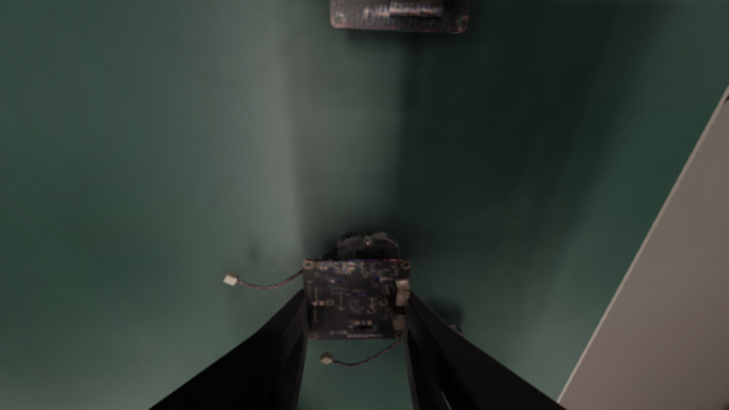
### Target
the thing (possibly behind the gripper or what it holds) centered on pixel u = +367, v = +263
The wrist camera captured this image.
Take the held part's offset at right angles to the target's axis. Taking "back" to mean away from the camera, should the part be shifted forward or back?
forward

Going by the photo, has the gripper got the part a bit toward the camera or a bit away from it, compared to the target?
A bit away from the camera, 8.2 mm.

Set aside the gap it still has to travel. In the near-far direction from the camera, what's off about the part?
It's too far from the camera.

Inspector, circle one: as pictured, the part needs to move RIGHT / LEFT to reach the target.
Right

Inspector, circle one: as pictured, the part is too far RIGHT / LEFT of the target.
Left

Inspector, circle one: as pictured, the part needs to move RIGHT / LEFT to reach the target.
Right
